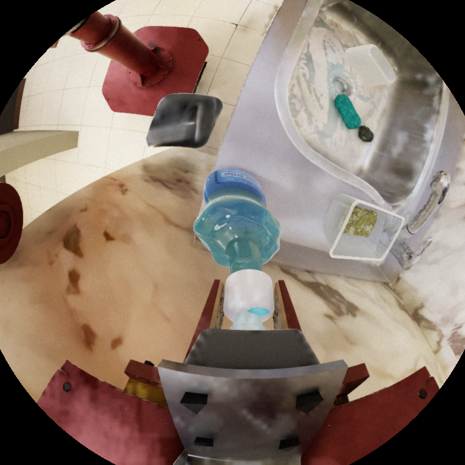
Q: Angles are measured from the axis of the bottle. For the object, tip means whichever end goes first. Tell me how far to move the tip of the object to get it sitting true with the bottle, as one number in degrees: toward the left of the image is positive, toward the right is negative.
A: 8°

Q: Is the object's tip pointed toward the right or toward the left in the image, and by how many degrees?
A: Toward the right, 8°

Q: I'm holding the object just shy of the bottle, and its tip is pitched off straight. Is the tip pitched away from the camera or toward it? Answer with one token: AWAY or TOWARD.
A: TOWARD

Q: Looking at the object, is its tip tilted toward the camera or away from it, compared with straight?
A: toward

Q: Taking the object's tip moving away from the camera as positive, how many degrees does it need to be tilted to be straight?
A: 3°
